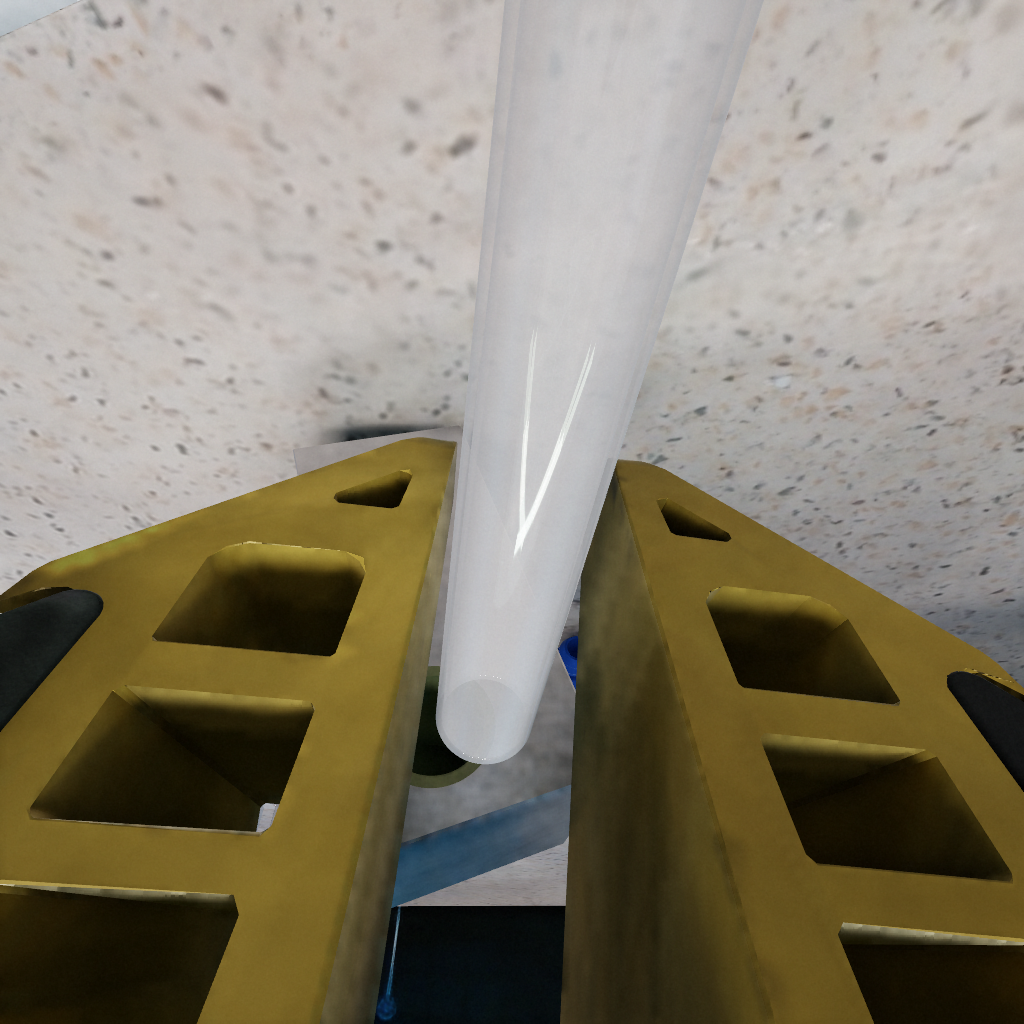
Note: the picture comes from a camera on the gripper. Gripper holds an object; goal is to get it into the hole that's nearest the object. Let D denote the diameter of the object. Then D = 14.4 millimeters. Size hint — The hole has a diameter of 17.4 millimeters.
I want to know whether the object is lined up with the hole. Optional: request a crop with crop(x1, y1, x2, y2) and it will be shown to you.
crop(230, 530, 720, 1020)
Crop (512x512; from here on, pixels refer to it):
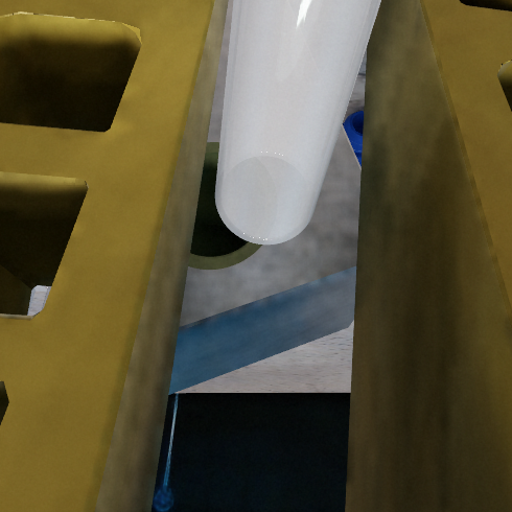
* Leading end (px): [265, 196]
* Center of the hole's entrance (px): [212, 201]
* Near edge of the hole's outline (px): [204, 256]
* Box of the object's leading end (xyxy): [214, 151, 315, 245]
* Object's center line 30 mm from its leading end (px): [292, 64]
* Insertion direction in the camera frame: [-0.12, 0.65, 0.75]

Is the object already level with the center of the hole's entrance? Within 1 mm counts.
No
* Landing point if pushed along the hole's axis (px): [258, 232]
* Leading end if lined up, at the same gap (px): [214, 162]
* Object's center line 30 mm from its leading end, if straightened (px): [288, 83]

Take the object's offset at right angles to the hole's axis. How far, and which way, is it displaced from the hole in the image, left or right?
7.9 mm right

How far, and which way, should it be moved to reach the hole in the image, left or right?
7.9 mm left

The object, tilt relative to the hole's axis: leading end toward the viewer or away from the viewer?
Toward

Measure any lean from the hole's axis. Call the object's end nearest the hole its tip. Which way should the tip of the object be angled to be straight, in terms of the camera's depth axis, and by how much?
Away from the camera, 5°

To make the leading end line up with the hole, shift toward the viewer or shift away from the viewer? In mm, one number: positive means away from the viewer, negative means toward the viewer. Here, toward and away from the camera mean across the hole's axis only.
+4.2
